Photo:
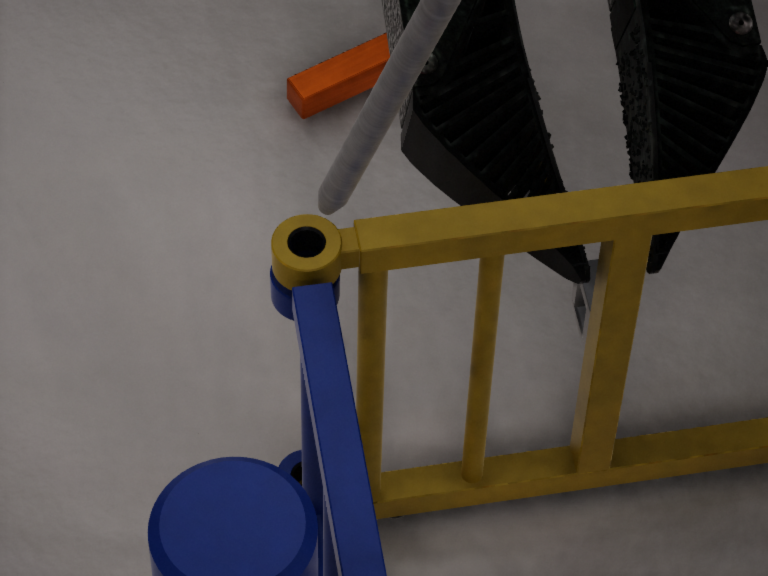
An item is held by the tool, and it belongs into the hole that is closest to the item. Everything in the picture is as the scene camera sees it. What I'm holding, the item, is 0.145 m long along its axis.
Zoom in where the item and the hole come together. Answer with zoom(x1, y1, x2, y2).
zoom(220, 110, 450, 340)
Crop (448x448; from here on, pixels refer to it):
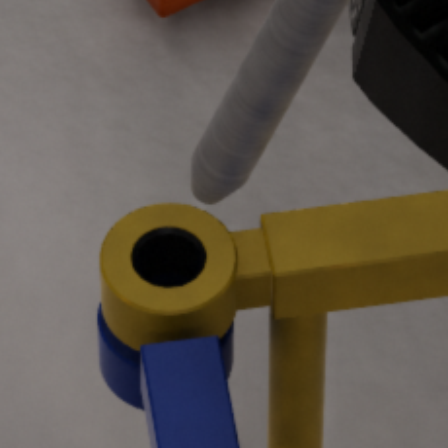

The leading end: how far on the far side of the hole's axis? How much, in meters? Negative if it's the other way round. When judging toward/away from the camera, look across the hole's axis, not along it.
-0.0015

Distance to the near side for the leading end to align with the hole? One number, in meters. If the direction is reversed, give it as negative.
-0.0015

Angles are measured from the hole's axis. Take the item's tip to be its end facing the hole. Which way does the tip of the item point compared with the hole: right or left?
Left

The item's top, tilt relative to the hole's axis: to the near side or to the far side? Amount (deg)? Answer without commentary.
near side, 7.1 degrees

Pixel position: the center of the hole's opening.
(168, 256)

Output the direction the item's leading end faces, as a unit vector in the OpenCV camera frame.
[-0.28, 0.45, 0.85]

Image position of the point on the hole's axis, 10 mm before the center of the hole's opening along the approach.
(168, 198)

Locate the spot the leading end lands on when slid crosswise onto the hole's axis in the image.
(167, 177)

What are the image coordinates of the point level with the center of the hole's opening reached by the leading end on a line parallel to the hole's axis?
(207, 268)
